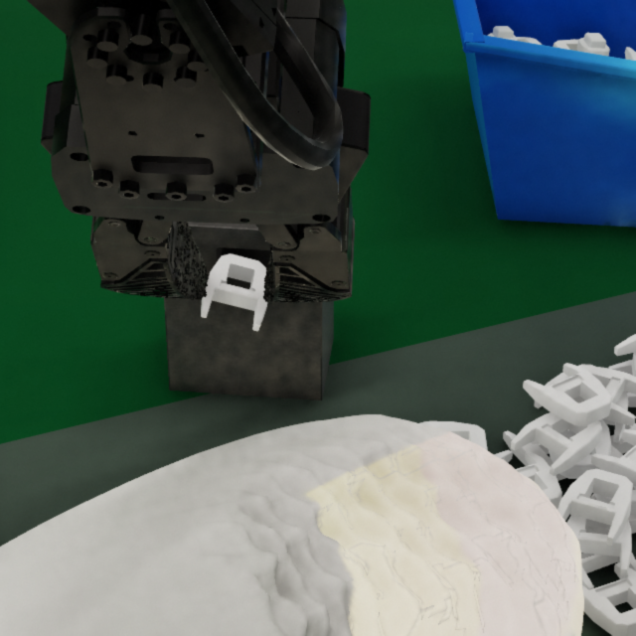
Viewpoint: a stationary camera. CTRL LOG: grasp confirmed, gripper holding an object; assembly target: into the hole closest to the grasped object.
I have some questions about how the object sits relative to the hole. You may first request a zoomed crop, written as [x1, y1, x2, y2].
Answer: [160, 180, 320, 340]
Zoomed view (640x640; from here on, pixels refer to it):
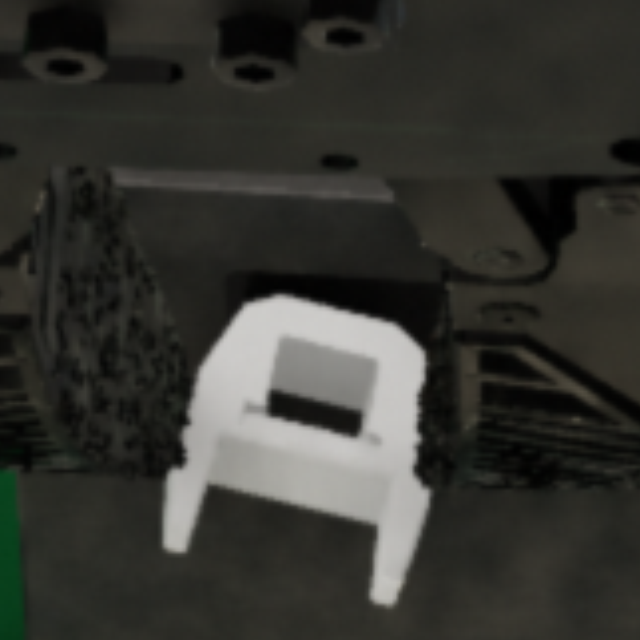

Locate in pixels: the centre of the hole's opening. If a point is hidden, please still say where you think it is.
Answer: (361, 321)

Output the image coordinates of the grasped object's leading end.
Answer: (331, 332)

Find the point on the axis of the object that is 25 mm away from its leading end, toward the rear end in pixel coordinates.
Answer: (292, 516)

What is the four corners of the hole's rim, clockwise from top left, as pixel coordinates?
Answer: (224, 269), (497, 285), (498, 373), (227, 357)

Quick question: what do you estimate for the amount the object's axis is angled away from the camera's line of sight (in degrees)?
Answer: 42 degrees

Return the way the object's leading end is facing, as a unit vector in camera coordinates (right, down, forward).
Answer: [0.11, -0.67, 0.73]

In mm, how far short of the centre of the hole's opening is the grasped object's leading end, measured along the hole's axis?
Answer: 8 mm

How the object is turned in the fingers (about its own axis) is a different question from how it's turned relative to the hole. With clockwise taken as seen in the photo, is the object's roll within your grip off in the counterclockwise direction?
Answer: No

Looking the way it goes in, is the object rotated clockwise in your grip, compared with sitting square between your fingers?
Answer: Yes

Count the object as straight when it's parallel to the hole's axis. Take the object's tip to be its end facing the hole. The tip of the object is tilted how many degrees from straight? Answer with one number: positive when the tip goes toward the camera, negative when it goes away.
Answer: +7°

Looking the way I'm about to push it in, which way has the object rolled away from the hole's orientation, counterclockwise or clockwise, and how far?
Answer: Clockwise, 15°.

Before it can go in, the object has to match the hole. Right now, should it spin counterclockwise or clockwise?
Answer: counterclockwise

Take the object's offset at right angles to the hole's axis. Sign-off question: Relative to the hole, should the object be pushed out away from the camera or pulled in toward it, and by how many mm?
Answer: Out away from the camera, 3 mm

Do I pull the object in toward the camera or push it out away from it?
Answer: Push it out away from the camera, 3 mm.
